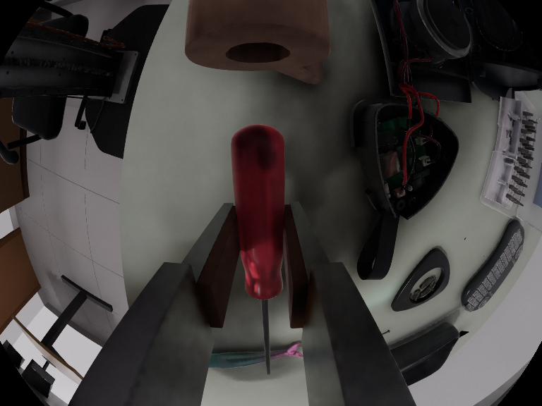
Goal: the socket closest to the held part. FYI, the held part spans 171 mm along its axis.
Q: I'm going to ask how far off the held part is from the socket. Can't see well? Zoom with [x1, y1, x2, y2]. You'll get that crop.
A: [70, 10, 400, 340]
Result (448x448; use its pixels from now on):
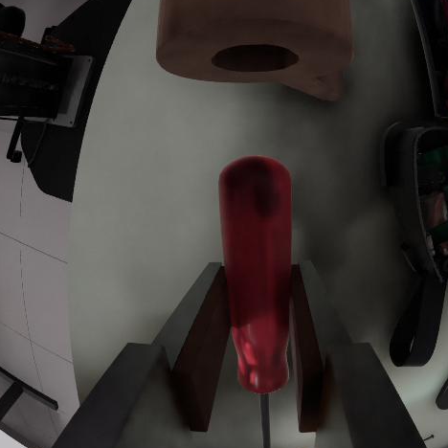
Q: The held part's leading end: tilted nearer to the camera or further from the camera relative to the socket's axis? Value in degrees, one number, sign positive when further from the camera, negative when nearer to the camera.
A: 1
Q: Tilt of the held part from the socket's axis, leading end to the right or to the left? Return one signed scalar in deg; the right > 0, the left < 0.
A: 0
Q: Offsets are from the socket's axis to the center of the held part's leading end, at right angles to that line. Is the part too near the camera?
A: No
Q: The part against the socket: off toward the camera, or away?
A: away
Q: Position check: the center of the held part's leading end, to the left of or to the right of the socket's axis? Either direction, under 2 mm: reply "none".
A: none
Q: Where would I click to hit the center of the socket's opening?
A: [254, 59]
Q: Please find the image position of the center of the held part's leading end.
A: [254, 155]
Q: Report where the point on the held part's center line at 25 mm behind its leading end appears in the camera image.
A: [257, 253]
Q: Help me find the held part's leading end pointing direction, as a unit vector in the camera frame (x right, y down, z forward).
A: [-0.02, -0.94, -0.35]
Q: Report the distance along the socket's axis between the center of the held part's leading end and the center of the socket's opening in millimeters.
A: 23.7 mm
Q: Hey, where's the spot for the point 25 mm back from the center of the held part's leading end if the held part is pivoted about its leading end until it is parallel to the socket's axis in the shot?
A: [256, 253]
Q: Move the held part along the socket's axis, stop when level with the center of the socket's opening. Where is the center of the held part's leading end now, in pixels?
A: [253, 62]
